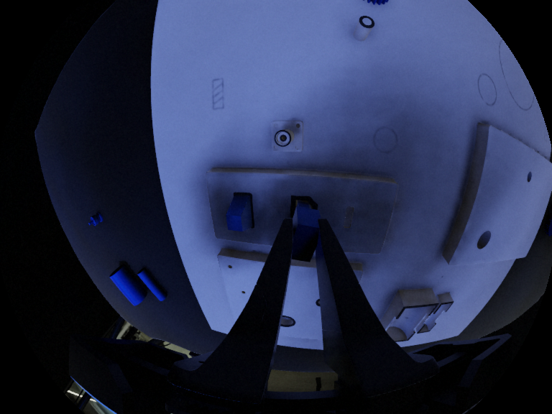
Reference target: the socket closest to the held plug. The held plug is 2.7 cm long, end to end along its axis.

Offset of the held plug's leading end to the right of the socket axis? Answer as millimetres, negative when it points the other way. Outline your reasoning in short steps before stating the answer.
Leading end at (301, 214), socket at (303, 215)
Gap along the axis ≈ 2.7 mm
Pushed straight in, it lands at (301, 212)
Its miss has a component of 1.8 px left
Scale that way ≈ 1.69 px/mm
Offset = 1.8 / 1.69 = 1.1 mm
=> -1.1
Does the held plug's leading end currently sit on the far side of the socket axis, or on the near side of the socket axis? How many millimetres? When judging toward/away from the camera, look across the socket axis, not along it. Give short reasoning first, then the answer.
Leading end at (301, 214), socket at (303, 215)
Gap along the axis ≈ 2.7 mm
Pushed straight in, it lands at (301, 212)
Its miss has a component of 2.3 px to the near side
Scale that way ≈ 1.51 px/mm
Offset = 2.3 / 1.51 = 1.5 mm
=> near side, 1.5 mm
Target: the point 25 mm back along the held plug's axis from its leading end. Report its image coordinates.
(304, 242)
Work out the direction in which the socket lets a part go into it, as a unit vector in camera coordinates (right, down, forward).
[0.19, -0.42, 0.89]
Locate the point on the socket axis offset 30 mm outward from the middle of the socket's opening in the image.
(298, 244)
